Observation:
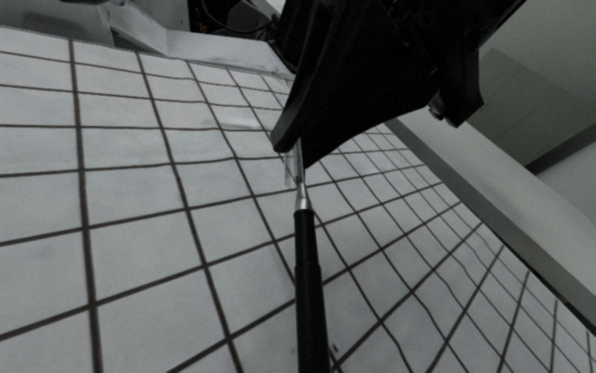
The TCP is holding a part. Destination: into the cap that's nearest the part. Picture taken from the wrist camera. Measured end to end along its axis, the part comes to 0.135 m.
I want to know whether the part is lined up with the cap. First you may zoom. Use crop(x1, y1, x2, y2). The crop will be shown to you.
crop(260, 140, 380, 260)
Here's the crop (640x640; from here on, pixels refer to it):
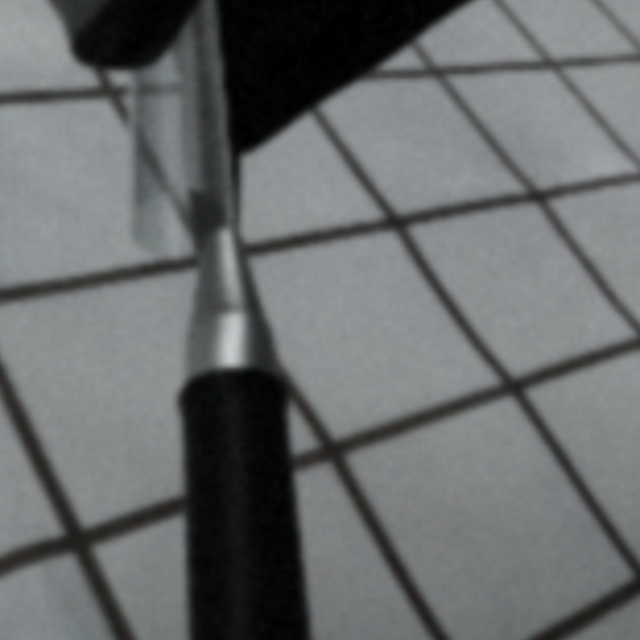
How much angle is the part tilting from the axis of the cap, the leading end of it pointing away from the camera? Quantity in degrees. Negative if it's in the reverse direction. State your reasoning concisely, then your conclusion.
If it were straight, the part would be seen about 48° from end-on
It's seen about 52° from end-on
Its rear end leans 52 - 48 = 4° away from the camera, so its leading end points toward the camera
Answer: -4
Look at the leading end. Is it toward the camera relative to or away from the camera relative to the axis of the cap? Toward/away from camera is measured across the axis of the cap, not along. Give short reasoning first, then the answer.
Leading end at [222, 240], cap at [182, 226]
Gap along the axis ≈ 6.8 mm
Pushed straight in, it lands at [217, 184]
Its miss has a component of 40.0 px toward the camera
Scale that way ≈ 7.7 px/mm
Offset = 40.0 / 7.7 = 5.2 mm
Answer: Toward
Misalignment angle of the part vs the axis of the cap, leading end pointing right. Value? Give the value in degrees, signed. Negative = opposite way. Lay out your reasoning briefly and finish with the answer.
Leading end at [222, 240]
30 mm back along its center line: [245, 578]
If it were straight, that would be at [248, 565]
The difference has a component of 2.8 px left
At about 14.6 px/mm, that's 2.8 / 14.6 = 0.2 mm
Its rear end leans asin(0.2 / 30) = 0° that way
Answer: 0
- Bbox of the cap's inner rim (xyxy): [134, 191, 231, 258]
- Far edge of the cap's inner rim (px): [185, 258]
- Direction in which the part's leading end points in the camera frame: [-0.04, -0.79, 0.62]
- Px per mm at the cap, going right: 10.8
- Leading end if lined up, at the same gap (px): [185, 282]
